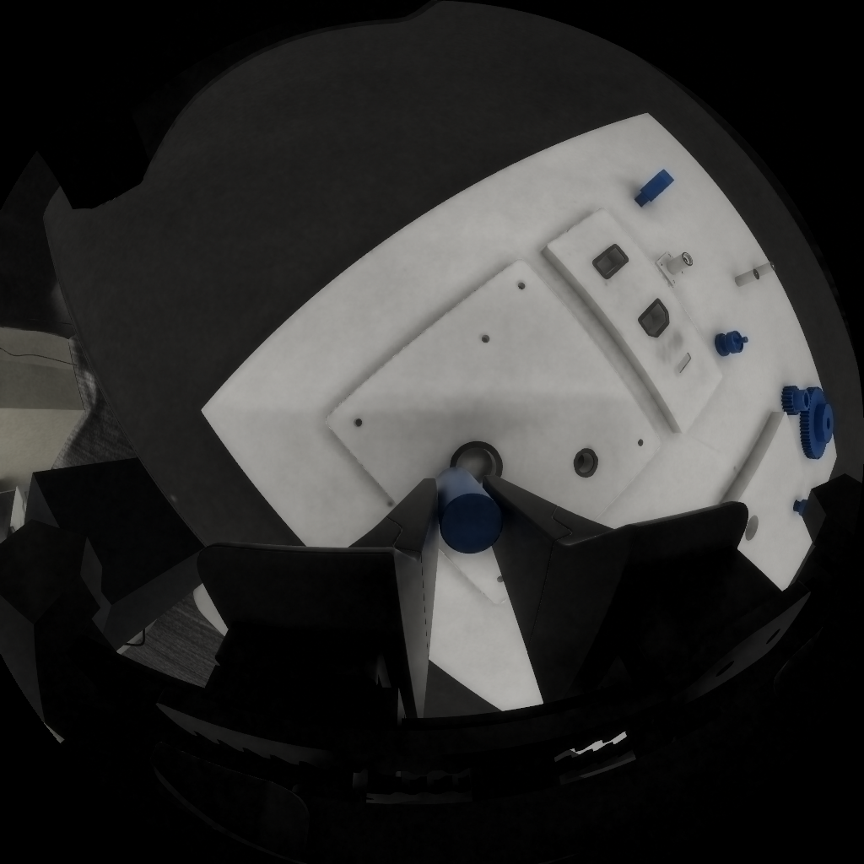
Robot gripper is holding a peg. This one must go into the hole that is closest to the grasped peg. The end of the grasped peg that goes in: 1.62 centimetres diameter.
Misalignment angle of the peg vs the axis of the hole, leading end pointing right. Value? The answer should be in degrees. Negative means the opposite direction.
1
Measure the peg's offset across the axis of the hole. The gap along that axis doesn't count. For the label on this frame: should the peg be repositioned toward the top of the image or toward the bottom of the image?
Top
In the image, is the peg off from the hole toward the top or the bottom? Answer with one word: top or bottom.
bottom
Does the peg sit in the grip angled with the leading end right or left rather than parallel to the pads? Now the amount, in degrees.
0°
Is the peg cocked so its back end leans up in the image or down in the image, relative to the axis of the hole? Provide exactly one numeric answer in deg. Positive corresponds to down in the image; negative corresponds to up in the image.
0
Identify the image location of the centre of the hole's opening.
(476, 468)
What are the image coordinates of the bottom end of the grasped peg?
(454, 486)
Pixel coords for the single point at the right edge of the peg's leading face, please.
(474, 486)
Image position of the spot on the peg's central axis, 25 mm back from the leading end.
(462, 501)
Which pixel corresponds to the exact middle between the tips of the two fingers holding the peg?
(455, 492)
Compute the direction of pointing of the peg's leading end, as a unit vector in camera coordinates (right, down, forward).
[-0.03, -0.03, 1.00]
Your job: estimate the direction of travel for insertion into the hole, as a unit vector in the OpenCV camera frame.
[-0.05, -0.03, 1.00]
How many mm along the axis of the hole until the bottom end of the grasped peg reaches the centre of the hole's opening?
Can't tell exactly when looking along the axis: probably 0 to 7 mm. A side view would settle it.
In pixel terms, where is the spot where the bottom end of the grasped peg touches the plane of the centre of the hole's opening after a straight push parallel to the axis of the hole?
(454, 486)
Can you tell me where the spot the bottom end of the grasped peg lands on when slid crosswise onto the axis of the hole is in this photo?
(477, 468)
